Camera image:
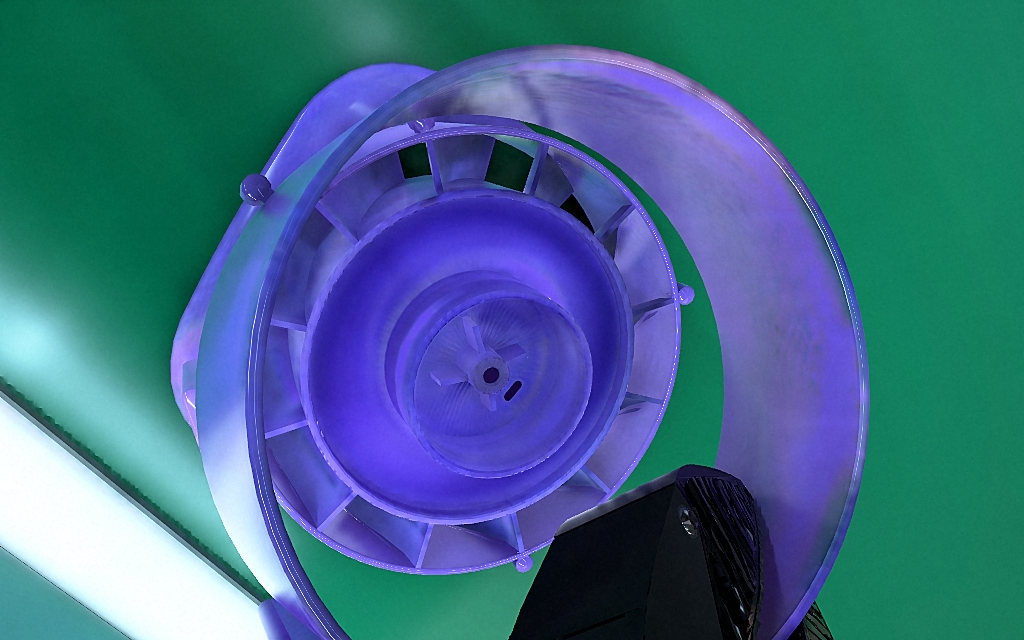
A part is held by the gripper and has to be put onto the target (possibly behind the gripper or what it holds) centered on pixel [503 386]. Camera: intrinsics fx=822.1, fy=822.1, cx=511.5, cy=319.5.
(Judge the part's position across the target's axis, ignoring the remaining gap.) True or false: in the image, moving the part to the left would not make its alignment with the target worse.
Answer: False
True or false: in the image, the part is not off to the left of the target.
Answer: False
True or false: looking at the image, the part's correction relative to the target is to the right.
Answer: True
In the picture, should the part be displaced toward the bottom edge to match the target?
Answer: Yes
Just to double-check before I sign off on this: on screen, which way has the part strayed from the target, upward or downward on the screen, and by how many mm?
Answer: Upward, 8.2 mm
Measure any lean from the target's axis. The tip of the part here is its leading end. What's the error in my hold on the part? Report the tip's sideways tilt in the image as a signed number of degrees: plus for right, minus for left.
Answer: -3.8°
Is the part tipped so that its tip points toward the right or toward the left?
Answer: Its tip points toward the left.
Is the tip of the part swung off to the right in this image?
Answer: No.
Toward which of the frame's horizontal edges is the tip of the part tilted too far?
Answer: Toward the bottom edge
